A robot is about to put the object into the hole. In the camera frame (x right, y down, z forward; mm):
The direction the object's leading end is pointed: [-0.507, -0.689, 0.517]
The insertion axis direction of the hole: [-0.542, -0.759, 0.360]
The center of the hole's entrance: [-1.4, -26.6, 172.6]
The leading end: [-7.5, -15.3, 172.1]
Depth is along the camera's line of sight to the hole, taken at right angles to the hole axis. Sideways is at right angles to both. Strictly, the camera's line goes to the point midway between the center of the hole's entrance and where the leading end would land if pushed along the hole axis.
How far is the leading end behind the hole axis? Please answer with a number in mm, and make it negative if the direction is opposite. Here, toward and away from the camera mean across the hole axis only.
0.9
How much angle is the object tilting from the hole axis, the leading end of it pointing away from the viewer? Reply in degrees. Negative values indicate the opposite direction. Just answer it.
10
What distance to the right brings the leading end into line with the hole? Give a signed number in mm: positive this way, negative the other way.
11.6
